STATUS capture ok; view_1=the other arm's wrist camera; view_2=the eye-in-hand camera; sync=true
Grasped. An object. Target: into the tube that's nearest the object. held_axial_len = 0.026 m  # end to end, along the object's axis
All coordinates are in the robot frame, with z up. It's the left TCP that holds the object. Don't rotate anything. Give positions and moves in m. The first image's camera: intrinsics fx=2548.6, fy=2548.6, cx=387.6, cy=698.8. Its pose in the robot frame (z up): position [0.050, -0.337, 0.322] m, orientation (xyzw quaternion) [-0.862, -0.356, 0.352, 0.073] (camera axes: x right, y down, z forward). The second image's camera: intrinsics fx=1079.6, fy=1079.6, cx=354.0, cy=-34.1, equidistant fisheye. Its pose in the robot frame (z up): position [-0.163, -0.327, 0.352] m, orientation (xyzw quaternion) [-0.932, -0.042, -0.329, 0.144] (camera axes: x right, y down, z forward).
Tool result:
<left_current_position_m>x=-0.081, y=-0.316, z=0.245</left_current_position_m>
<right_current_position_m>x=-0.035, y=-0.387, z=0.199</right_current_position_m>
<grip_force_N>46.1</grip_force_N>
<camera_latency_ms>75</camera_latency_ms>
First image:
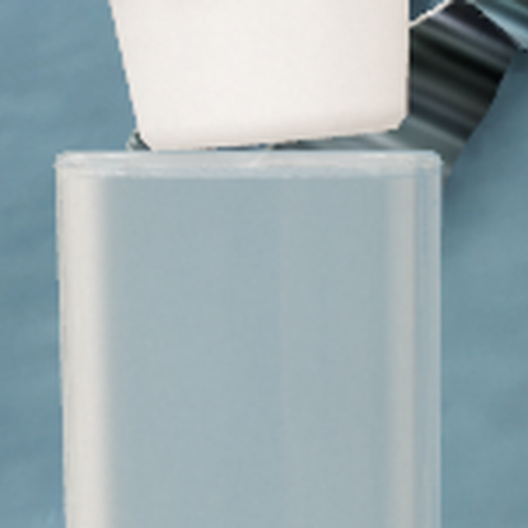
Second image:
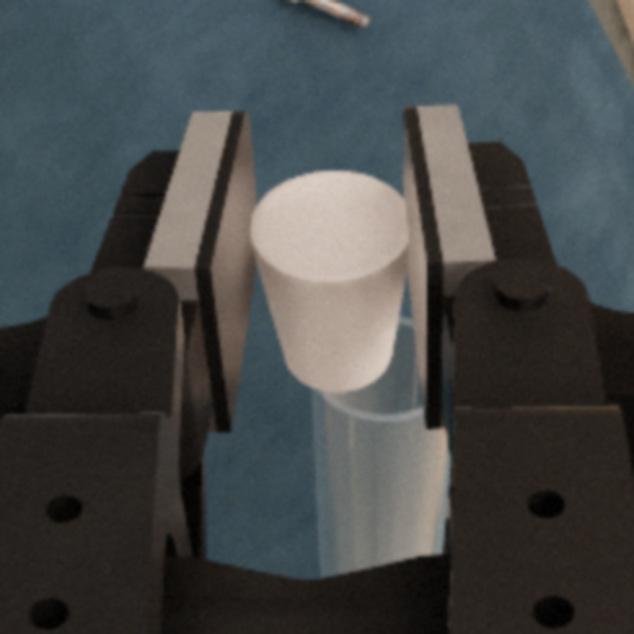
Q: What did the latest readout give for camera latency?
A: 75 ms
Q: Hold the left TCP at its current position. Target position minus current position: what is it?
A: x=0.000, y=0.000, z=0.000
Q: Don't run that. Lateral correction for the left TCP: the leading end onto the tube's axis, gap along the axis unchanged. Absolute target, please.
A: x=-0.077, y=-0.317, z=0.250
